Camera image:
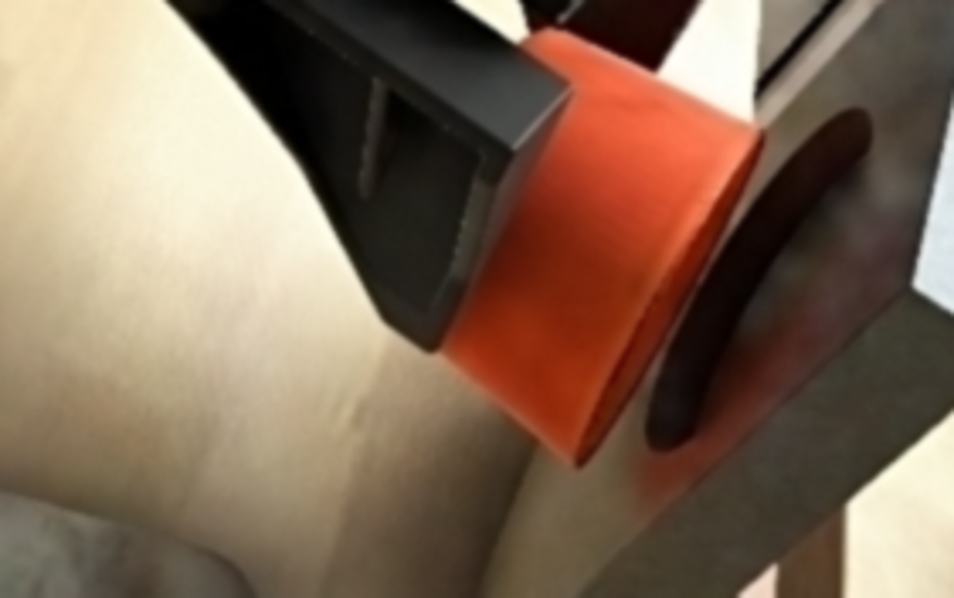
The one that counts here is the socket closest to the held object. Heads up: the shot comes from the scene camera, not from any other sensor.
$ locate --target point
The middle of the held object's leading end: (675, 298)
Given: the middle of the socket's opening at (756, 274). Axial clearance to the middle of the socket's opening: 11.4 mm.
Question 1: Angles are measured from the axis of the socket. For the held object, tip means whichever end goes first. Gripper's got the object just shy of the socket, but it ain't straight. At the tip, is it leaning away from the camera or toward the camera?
Toward
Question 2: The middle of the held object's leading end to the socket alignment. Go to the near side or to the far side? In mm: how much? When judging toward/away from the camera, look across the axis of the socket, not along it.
Can't tell exactly from this view: probably between 4 mm to the near side and 8 mm to the far side. I'd look again from closer, or from another side.
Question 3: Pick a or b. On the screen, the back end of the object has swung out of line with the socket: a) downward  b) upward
a
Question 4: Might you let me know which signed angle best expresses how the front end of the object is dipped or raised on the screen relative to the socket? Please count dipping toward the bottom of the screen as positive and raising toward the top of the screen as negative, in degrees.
-3°
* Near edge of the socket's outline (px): (803, 300)
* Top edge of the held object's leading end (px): (768, 129)
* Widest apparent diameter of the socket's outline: 401 px
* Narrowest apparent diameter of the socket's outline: 97 px
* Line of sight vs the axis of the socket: 76°
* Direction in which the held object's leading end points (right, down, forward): [0.88, 0.47, -0.10]
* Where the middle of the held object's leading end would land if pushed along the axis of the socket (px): (724, 328)
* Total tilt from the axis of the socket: 16°
